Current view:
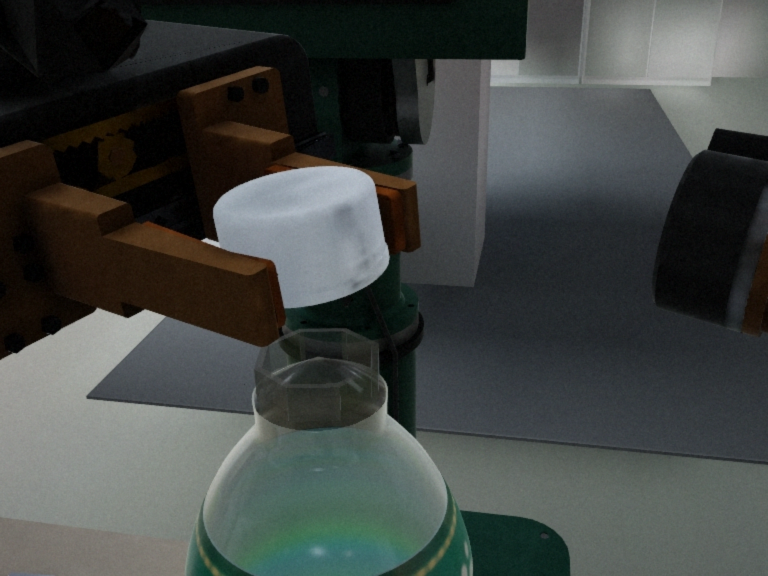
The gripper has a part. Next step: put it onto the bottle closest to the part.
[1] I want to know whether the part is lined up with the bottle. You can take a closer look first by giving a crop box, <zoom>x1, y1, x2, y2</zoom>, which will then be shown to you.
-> <zoom>130, 110, 470, 450</zoom>
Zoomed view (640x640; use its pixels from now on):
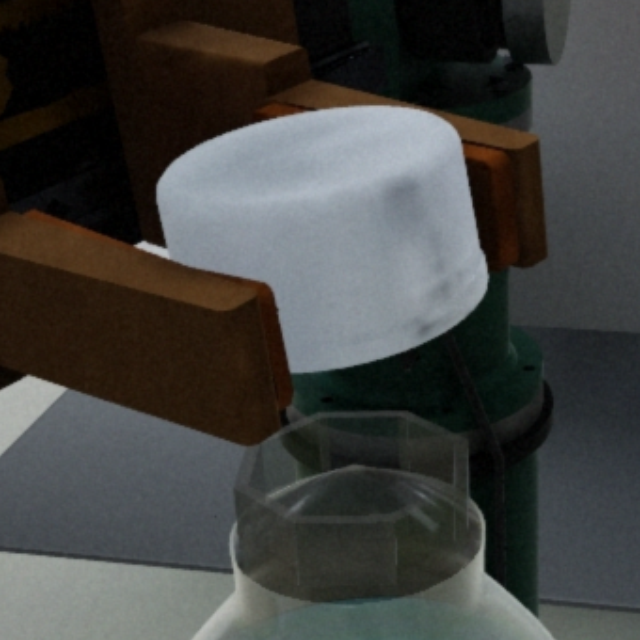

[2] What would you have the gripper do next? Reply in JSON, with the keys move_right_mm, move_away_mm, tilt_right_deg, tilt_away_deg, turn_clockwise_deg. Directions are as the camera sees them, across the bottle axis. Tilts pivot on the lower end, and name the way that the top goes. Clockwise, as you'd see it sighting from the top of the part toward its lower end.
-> {"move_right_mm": 0.8, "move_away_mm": -1.4, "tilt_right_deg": 7, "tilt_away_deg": 1, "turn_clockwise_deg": 0}

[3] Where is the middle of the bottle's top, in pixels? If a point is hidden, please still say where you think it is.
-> (354, 462)

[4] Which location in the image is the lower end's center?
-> (337, 304)

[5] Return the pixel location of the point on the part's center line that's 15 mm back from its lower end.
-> (308, 161)

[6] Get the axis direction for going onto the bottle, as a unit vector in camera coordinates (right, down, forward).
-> [0.02, 0.91, 0.41]

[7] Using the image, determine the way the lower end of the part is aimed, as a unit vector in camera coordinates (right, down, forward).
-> [0.14, 0.89, 0.43]

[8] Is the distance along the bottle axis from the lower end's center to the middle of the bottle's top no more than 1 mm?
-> No

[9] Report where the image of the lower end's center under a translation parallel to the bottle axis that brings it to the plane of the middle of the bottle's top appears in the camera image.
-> (346, 456)

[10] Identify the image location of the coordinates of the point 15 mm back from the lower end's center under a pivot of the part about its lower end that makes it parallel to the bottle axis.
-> (328, 158)
